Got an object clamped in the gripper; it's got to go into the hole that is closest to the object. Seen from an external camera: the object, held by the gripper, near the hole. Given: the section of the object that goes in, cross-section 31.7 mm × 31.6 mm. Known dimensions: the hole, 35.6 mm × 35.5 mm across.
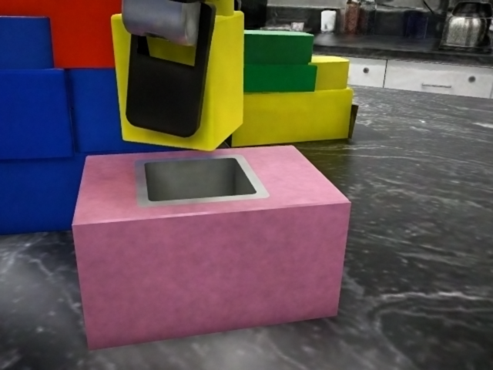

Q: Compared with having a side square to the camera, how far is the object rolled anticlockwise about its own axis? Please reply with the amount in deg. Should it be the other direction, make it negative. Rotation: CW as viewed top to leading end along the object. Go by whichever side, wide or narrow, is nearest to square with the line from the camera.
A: -24.6
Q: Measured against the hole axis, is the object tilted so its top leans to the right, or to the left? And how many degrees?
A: 1.0° left
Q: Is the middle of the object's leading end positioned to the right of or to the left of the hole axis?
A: left
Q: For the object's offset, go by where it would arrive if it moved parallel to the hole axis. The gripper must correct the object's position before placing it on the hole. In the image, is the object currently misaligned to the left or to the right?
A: To the left
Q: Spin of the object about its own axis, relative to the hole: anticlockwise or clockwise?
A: clockwise
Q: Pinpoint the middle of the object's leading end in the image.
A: (186, 130)
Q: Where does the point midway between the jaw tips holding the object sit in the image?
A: (183, 112)
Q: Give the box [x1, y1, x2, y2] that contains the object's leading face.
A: [120, 114, 244, 151]
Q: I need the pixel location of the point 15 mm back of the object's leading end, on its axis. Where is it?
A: (184, 87)
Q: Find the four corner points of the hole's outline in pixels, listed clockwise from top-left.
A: (144, 162), (235, 157), (257, 193), (148, 201)
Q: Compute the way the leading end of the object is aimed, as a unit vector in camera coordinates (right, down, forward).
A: [-0.01, 0.91, 0.42]
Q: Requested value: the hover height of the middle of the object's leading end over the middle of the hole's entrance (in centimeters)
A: 1.7
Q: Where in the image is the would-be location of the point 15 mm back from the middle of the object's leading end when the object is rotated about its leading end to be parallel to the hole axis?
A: (184, 86)
